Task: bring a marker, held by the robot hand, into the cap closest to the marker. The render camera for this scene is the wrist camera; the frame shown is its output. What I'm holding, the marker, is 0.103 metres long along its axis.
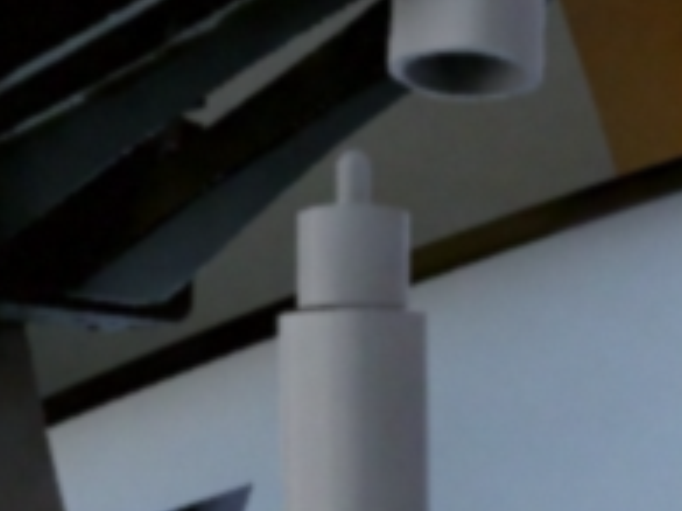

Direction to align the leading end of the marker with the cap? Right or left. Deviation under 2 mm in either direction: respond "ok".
Right
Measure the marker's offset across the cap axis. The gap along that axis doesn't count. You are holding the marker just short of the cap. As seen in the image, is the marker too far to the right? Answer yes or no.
No
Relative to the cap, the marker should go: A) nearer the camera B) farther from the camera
A
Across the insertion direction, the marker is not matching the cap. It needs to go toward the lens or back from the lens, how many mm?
Toward the lens, 7 mm.
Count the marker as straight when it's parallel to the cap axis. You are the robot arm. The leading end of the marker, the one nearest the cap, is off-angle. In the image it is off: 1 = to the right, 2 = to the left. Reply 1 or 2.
2
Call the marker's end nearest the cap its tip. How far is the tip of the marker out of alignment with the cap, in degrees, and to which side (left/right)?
3.8 degrees, left
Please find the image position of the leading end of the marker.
(353, 150)
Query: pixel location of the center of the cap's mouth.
(465, 75)
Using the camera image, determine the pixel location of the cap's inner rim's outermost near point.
(471, 51)
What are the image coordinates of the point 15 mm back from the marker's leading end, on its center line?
(354, 307)
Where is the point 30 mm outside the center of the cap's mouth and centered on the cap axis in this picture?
(447, 413)
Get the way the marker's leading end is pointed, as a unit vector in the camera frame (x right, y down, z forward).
[-0.01, -1.00, -0.08]
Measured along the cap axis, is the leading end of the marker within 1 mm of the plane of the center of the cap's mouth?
No
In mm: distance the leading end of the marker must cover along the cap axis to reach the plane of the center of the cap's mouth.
6 mm
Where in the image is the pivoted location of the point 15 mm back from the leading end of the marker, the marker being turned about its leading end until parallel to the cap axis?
(343, 306)
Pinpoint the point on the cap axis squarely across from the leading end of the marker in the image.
(462, 136)
